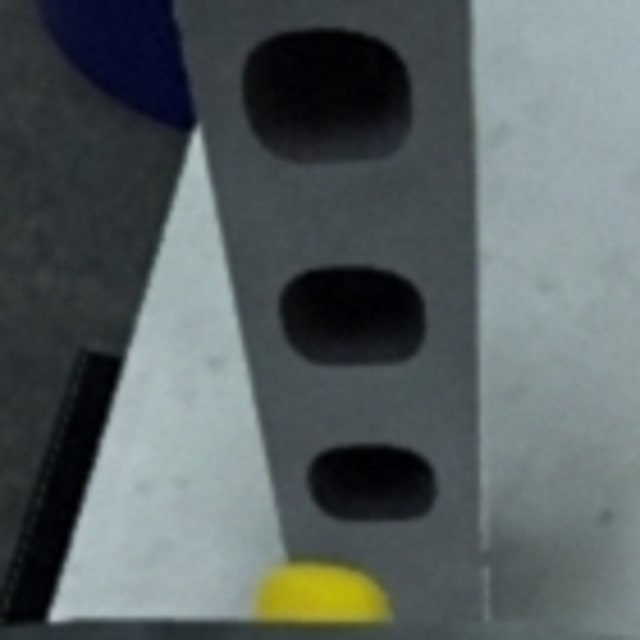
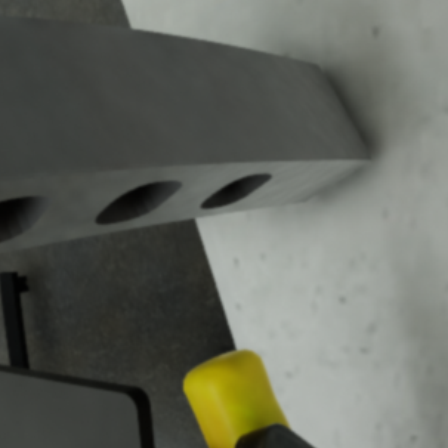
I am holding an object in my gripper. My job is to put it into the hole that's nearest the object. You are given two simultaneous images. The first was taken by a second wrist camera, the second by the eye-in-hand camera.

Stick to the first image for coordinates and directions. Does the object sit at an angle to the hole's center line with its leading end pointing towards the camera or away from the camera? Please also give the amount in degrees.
4° towards

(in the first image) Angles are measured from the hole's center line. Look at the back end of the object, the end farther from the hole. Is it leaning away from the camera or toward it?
Away

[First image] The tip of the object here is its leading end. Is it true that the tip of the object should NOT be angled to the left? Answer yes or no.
no

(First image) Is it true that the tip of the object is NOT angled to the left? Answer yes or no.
yes

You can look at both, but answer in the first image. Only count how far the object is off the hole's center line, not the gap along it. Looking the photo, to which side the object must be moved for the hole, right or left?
Right

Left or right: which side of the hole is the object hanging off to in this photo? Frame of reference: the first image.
left

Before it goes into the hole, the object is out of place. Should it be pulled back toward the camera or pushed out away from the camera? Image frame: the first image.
Pulled back

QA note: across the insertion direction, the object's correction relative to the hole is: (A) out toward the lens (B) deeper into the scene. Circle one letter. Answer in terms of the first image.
A
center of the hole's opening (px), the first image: (352, 320)
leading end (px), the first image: (327, 586)
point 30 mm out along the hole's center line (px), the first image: (344, 569)
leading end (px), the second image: (215, 358)
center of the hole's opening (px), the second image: (139, 203)
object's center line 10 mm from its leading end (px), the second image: (238, 411)
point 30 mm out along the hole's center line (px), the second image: (210, 362)
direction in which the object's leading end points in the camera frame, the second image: [-0.41, -0.91, 0.00]
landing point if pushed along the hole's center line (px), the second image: (146, 206)
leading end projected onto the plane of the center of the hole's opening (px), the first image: (336, 342)

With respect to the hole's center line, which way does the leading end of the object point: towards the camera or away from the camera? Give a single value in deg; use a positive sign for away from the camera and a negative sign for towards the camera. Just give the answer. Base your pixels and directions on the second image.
-5

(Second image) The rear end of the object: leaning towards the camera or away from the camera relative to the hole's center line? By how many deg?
5° away
